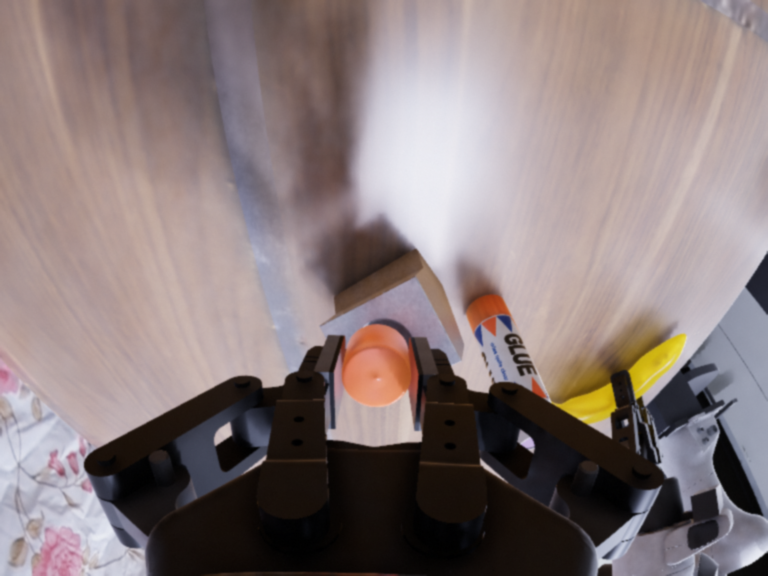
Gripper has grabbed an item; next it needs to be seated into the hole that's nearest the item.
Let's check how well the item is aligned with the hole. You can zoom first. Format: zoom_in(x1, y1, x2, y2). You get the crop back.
zoom_in(300, 270, 440, 410)
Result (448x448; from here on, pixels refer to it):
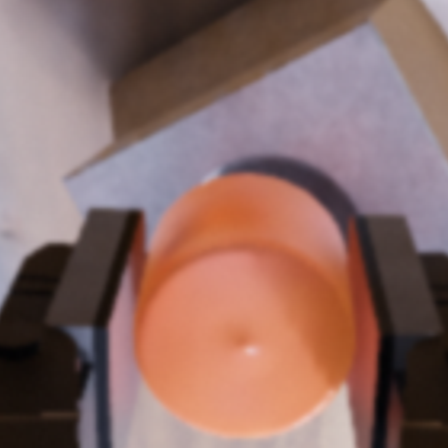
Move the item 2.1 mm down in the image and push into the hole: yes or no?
No. Tilt the item's rear end 15° left, pivoting on its leading end. Then make that move, and push it straight in.
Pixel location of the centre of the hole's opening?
(273, 246)
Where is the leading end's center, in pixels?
(247, 268)
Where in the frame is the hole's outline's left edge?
(182, 237)
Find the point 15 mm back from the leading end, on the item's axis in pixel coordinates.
(245, 312)
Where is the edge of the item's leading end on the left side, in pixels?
(147, 268)
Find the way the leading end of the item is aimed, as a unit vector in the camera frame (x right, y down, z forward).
[0.00, -0.20, 0.98]
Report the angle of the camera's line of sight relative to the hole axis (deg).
25°
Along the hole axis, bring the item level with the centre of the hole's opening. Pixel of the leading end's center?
(273, 233)
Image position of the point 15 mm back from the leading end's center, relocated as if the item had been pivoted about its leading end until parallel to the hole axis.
(214, 311)
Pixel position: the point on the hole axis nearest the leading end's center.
(247, 282)
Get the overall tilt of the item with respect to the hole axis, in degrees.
15°
